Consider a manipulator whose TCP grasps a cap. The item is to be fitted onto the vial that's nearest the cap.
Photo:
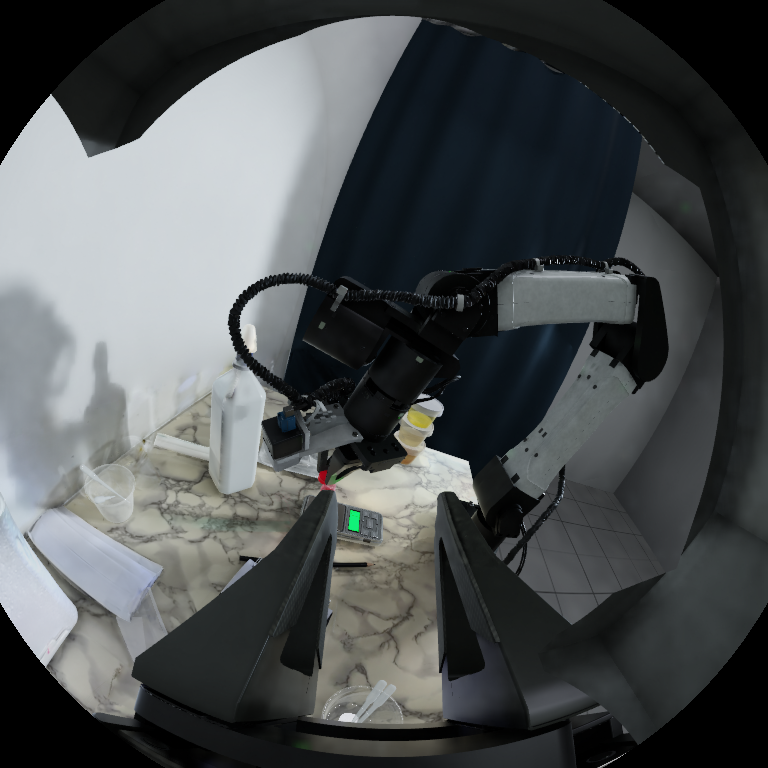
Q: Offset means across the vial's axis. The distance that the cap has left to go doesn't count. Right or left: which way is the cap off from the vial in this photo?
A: It's off to the left.
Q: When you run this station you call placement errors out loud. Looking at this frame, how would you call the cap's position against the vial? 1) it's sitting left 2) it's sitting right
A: 1
